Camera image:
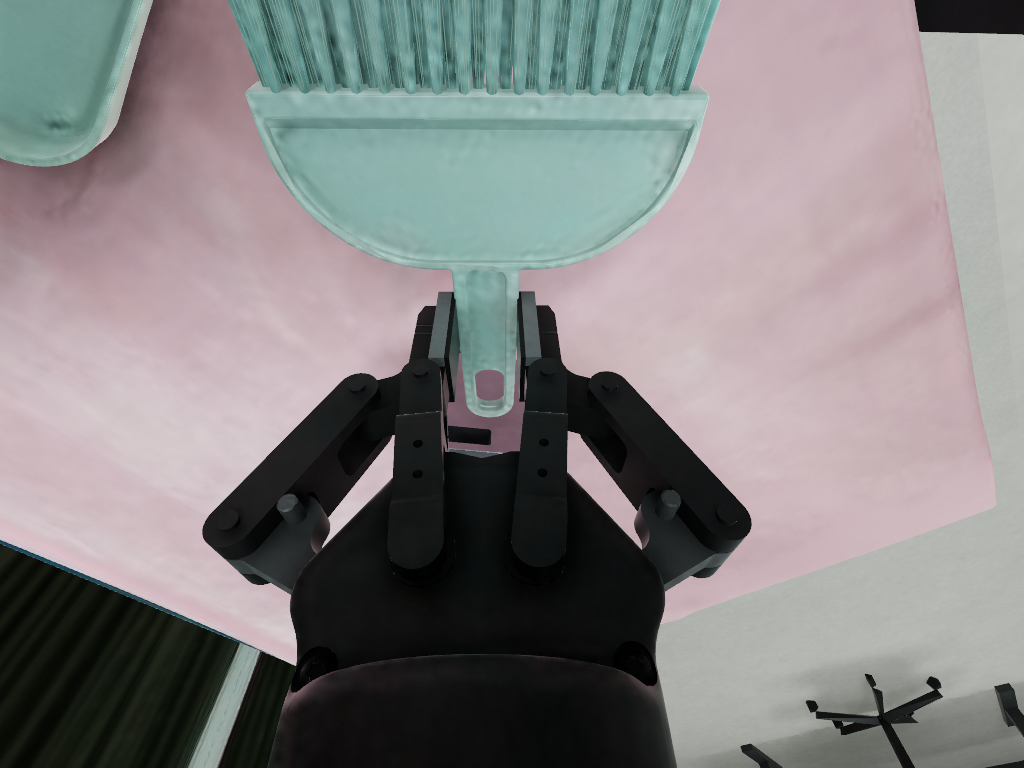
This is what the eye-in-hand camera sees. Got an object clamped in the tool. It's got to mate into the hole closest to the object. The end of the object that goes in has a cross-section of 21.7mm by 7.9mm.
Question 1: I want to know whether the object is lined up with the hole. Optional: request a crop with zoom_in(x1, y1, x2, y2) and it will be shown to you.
zoom_in(350, 270, 620, 540)
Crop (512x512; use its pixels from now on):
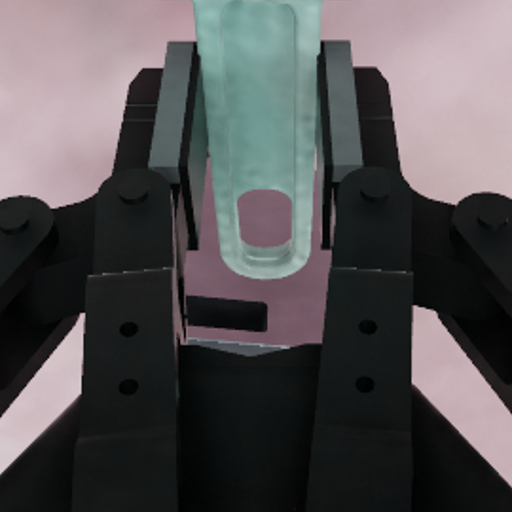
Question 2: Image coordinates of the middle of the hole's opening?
(220, 313)
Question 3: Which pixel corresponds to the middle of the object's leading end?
(266, 269)
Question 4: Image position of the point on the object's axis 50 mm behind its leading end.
(261, 111)
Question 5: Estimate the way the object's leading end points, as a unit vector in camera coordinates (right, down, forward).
[-0.01, 0.69, 0.72]
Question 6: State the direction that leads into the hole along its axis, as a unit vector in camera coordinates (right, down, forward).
[-0.15, 0.79, 0.59]
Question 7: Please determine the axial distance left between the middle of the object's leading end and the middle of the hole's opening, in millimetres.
27.1 mm
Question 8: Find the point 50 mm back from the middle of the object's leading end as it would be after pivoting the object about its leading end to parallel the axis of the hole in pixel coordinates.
(296, 92)
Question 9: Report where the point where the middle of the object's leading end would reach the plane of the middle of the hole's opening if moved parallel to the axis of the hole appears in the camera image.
(253, 346)
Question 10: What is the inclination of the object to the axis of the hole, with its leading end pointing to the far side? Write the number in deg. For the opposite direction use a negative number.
9
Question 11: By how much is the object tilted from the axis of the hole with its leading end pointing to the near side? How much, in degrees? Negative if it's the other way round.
-9
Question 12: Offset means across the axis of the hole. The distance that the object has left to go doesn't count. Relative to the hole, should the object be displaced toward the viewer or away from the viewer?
Away from the viewer
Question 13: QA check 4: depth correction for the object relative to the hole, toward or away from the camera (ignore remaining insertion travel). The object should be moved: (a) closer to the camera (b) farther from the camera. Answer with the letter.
b
